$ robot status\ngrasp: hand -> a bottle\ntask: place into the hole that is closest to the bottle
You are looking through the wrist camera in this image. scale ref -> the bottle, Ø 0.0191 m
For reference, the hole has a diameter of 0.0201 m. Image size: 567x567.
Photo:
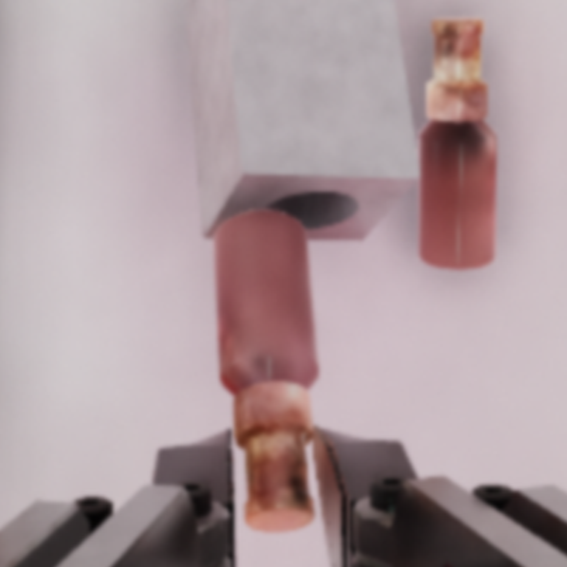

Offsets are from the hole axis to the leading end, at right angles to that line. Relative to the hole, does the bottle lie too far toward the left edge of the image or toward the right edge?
It lies too far toward the left edge.

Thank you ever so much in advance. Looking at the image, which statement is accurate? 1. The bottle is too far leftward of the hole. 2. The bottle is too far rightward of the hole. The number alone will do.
1

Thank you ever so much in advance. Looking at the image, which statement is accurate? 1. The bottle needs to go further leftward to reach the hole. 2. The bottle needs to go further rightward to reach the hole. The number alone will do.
2

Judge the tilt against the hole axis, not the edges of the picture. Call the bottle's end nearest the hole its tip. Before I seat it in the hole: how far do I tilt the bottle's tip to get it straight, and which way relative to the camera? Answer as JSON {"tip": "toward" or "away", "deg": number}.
{"tip": "toward", "deg": 10}

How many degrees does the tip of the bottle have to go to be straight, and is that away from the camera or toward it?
10°, toward the camera

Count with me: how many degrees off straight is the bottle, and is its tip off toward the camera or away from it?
10 degrees, away from the camera.

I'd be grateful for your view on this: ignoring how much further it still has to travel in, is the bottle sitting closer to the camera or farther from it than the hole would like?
closer

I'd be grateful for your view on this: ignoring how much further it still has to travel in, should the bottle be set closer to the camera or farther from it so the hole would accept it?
farther

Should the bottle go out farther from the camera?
Yes
